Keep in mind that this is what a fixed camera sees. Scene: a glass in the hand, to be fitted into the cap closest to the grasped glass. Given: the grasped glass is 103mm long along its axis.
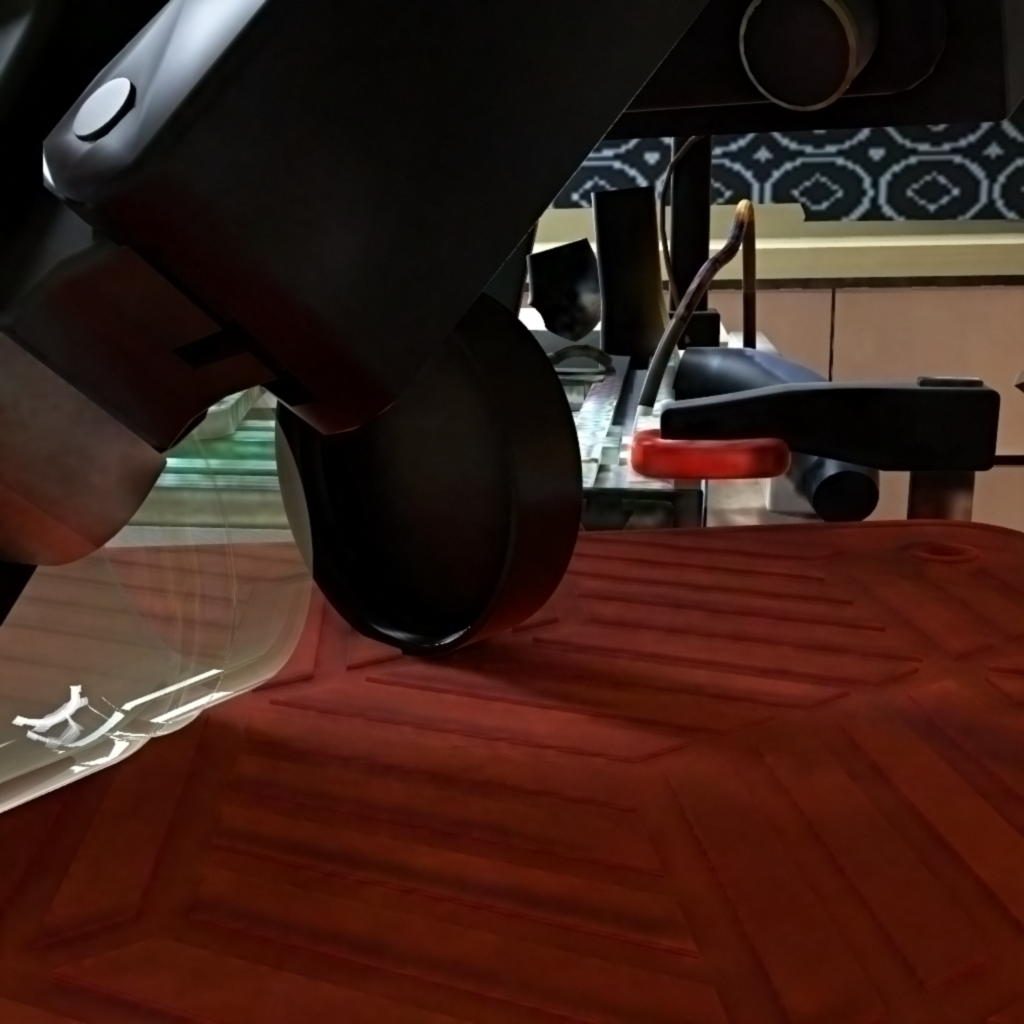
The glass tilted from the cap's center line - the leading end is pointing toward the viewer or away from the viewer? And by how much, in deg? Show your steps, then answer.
Leading end at (185, 511)
10 mm back along its center line: (110, 531)
If it were straight, that would be at (106, 527)
The difference has a component of 3.2 px toward the viewer
At about 4.08 px/mm, that's 3.2 / 4.08 = 0.8 mm
Its rear end leans asin(0.8 / 10) = 5° that way, so its leading end points away from the viewer
Answer: away, 5°

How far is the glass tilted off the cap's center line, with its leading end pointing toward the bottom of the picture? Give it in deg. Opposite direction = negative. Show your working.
Leading end at (185, 511)
10 mm back along its center line: (110, 531)
If it were straight, that would be at (106, 527)
The difference has a component of 4.7 px toward the bottom of the picture
At about 8.96 px/mm, that's 4.7 / 8.96 = 0.5 mm
Its rear end leans asin(0.5 / 10) = 3° that way, so its leading end points toward the top of the picture
Answer: -3
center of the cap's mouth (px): (383, 474)
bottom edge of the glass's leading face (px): (233, 692)
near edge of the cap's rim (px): (506, 450)
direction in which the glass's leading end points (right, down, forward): [0.63, -0.22, 0.74]

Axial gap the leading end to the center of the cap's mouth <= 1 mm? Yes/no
no
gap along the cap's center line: 30.1 mm
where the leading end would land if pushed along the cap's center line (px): (383, 471)
